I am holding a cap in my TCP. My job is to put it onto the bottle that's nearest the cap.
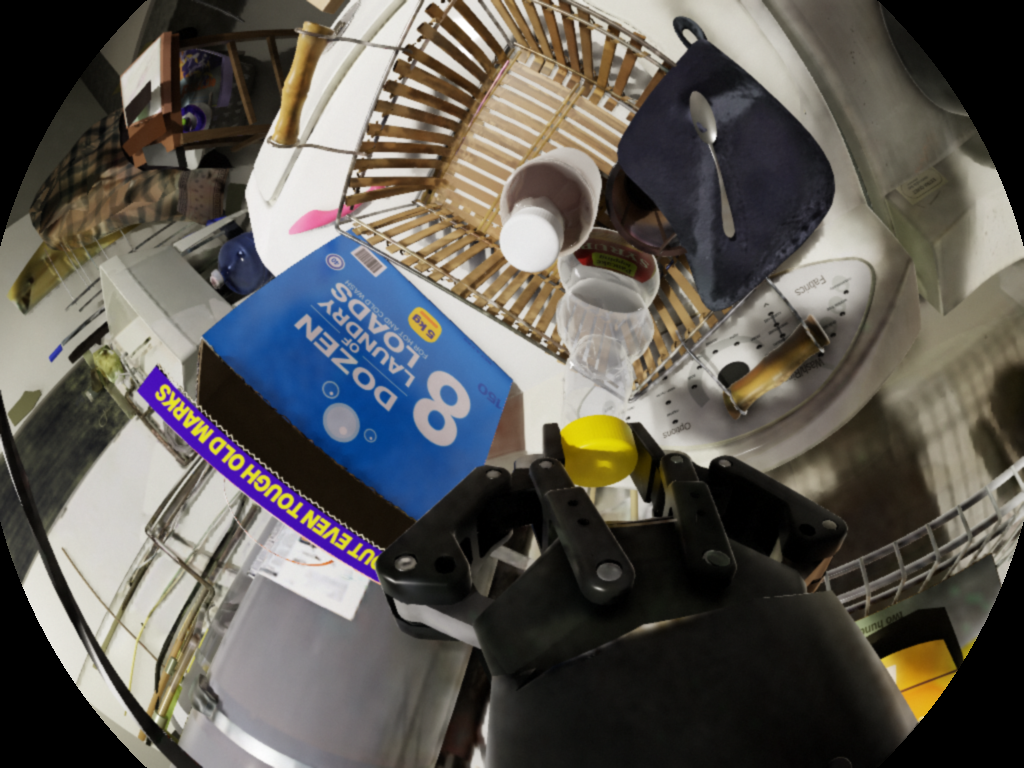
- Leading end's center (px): (594, 440)
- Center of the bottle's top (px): (589, 426)
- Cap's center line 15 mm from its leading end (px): (599, 467)
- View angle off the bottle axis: 46°
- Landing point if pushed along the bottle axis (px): (595, 426)

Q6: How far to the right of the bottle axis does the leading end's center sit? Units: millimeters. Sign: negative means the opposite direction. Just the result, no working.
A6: 3

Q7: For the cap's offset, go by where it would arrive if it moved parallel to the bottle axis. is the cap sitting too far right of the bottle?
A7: yes

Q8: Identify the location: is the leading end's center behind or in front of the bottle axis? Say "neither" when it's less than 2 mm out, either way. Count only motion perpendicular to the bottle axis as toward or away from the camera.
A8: neither
